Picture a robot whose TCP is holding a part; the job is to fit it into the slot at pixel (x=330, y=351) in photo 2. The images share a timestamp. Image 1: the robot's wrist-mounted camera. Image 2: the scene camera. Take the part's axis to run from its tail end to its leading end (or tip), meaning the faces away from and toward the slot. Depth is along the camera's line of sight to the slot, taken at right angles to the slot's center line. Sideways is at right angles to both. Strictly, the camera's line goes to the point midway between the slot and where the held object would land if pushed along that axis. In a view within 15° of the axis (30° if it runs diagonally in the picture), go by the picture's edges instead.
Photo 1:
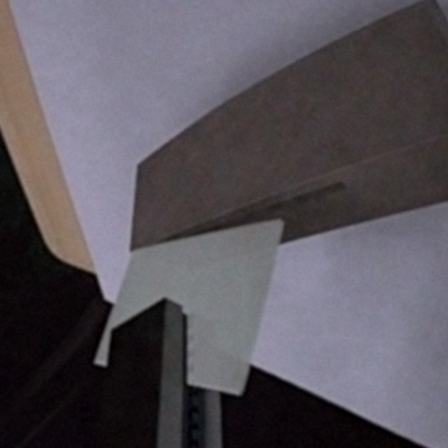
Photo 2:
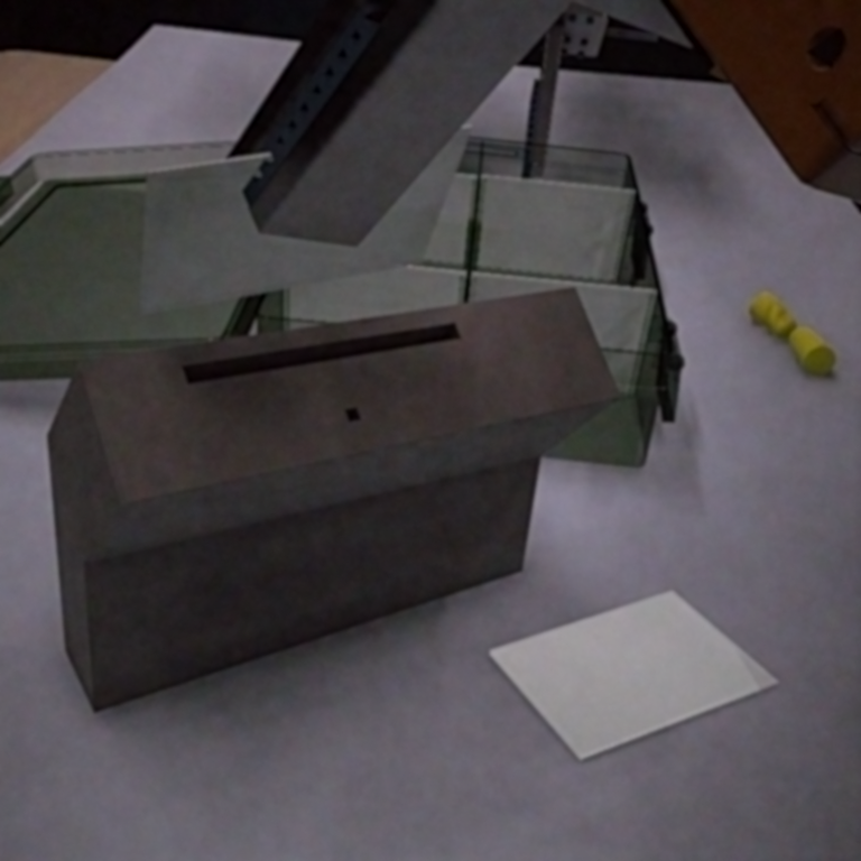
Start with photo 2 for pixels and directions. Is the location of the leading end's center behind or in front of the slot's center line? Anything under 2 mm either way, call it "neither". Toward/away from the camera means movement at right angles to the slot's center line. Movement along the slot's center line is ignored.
neither
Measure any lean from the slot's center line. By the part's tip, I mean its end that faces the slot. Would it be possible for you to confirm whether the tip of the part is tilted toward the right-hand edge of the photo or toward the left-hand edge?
It is tilted toward the right-hand edge.
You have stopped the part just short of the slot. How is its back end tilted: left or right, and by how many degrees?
Left, 13°
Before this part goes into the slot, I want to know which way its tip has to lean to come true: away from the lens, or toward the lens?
Away from the lens
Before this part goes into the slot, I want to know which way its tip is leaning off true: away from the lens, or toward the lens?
Toward the lens
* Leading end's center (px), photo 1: (194,237)
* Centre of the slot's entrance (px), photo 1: (246,218)
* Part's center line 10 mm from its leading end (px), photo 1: (185,269)
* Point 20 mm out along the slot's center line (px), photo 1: (246,284)
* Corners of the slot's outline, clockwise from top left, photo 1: (171,242), (340,181), (348,188), (180,245)
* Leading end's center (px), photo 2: (287,286)
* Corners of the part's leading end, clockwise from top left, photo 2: (139,310), (419,260), (421,264), (141,315)
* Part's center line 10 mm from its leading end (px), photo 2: (295,255)
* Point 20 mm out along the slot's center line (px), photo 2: (366,308)
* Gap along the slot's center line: 8 mm
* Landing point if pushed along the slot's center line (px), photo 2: (275,303)
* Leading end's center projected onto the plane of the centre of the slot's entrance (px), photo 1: (195,212)
